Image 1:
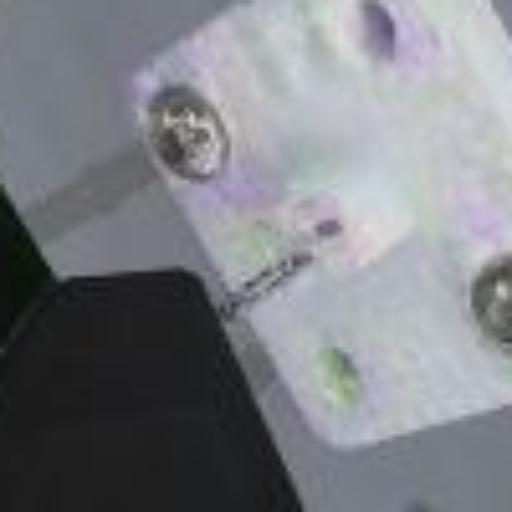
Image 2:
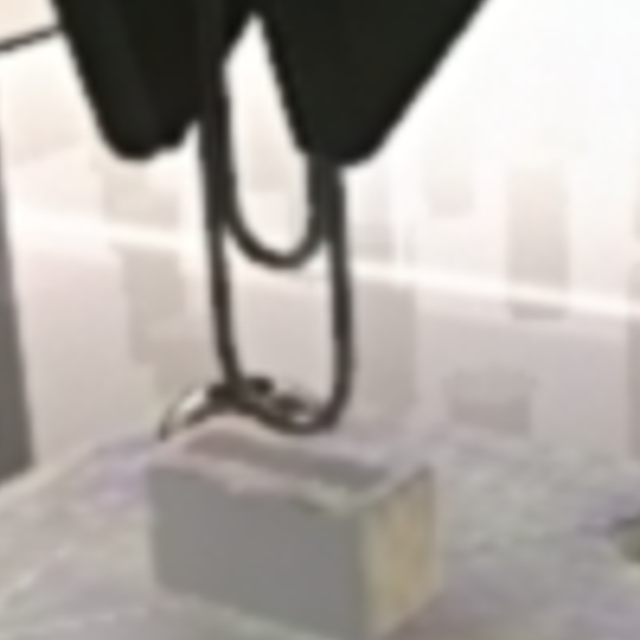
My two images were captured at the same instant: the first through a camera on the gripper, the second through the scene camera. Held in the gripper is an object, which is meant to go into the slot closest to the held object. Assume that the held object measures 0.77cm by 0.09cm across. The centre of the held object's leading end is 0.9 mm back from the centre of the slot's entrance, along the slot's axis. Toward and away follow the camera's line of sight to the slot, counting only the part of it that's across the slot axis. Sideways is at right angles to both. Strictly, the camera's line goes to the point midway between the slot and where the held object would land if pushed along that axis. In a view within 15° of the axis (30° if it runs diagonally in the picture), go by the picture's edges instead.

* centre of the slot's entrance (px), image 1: (304, 245)
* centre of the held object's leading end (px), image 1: (302, 257)
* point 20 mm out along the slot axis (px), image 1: (131, 367)
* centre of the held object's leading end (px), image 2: (289, 435)
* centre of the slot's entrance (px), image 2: (282, 459)
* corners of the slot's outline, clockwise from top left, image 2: (181, 447), (212, 430), (390, 472), (360, 491)
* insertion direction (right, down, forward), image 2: [0.11, 0.93, 0.35]
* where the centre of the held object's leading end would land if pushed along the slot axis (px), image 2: (290, 454)
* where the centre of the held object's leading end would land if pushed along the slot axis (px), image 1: (309, 253)

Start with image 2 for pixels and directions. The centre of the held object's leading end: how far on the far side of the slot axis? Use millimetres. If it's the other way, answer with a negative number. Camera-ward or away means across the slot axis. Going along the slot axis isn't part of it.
+0.6

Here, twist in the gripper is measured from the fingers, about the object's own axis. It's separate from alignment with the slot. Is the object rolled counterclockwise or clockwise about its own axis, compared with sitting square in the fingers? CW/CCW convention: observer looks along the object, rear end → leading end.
clockwise
